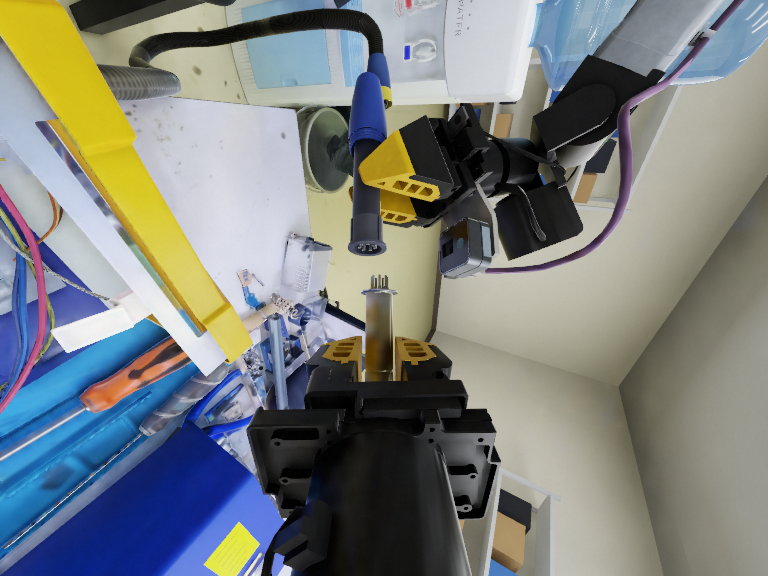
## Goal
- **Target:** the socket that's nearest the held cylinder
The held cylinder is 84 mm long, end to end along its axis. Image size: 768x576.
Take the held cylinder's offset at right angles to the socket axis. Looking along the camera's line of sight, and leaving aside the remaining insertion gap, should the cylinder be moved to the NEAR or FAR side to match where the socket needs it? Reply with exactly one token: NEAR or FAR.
NEAR
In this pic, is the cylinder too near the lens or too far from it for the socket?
Too far
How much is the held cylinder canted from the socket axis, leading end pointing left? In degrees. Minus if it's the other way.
0
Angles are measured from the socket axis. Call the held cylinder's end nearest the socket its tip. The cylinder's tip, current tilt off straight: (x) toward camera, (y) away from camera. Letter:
x
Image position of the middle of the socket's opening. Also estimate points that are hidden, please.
[367, 249]
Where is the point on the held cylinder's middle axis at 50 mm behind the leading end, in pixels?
[379, 340]
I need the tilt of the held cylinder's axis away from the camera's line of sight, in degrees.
77°
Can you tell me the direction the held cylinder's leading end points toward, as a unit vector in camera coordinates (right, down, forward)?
[0.00, -0.98, 0.18]
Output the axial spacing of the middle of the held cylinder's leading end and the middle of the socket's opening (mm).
18.5 mm
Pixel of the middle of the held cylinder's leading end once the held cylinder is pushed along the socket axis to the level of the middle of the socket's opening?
[379, 254]
